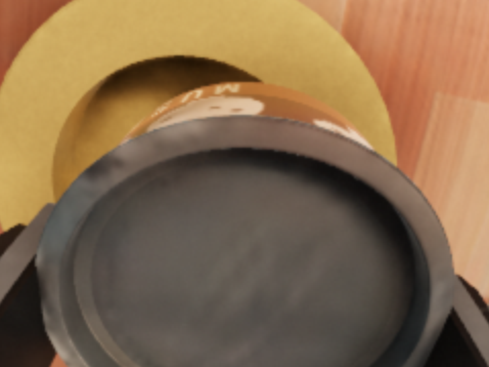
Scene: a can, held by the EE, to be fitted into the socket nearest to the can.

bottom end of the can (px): (244, 226)
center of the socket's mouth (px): (182, 195)
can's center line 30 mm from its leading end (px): (242, 324)
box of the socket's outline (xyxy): [52, 56, 320, 307]
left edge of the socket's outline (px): (51, 173)
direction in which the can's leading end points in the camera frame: [-0.02, -0.42, 0.91]
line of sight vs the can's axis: 31°
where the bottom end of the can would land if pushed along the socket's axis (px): (244, 197)
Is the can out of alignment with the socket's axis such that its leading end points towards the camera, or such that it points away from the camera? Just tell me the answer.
towards
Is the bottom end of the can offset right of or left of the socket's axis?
right
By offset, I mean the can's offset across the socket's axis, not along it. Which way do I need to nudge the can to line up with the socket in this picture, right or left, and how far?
Left, 14.7 mm
